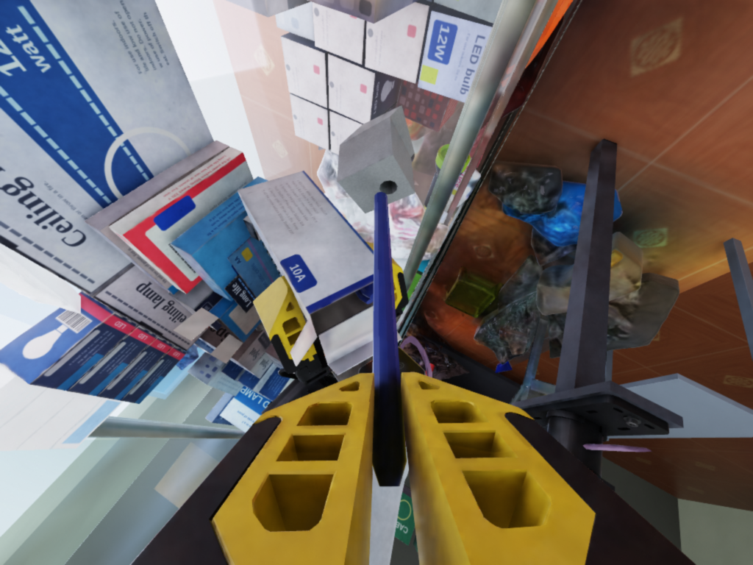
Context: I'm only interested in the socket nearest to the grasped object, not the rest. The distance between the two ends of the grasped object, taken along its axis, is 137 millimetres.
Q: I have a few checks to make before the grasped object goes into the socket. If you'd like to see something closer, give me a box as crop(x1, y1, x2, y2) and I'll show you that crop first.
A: crop(330, 160, 430, 260)
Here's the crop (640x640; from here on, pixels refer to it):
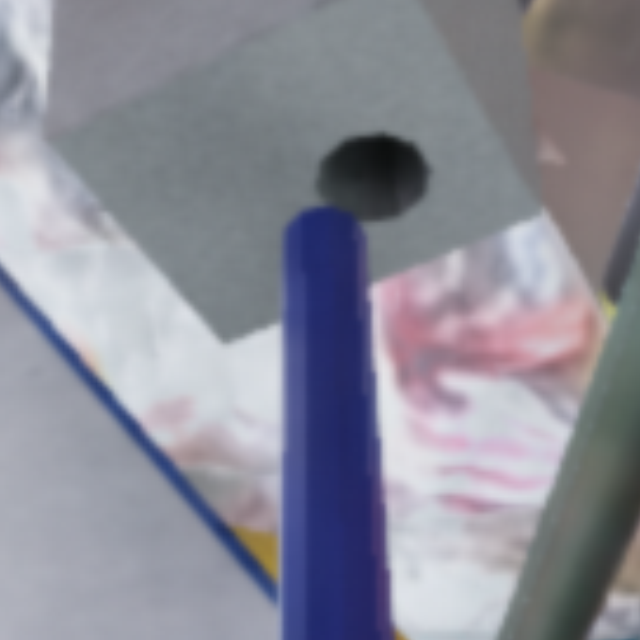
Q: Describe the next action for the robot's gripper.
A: Swing the grasped object's rear end 9° away from the camera, pivoting on its leading end. Shift the grasped object 4.9 mm right and 3.4 mm away from the camera. Then push it straight in.
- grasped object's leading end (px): (323, 242)
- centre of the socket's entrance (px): (373, 179)
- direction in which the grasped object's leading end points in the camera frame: [-0.01, -0.80, 0.60]
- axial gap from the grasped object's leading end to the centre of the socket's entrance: 11.4 mm
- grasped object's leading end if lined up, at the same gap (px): (377, 266)
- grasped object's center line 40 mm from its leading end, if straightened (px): (335, 600)
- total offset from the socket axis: 6.0 mm
